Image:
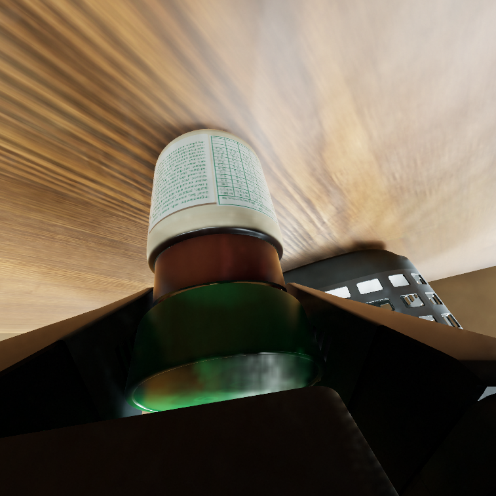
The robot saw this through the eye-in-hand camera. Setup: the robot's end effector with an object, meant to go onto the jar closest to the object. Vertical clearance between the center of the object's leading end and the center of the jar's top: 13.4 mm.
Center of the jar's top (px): [222, 304]
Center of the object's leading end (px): [224, 334]
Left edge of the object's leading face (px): [141, 345]
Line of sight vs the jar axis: 76°
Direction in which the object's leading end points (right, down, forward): [-0.12, -0.68, 0.72]
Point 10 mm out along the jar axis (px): [224, 327]
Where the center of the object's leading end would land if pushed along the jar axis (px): [221, 302]
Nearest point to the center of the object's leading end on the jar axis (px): [225, 335]
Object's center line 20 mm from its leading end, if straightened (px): [230, 391]
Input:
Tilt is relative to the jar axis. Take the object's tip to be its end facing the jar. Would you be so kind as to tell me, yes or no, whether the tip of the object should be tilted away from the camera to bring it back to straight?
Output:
No
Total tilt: 19°
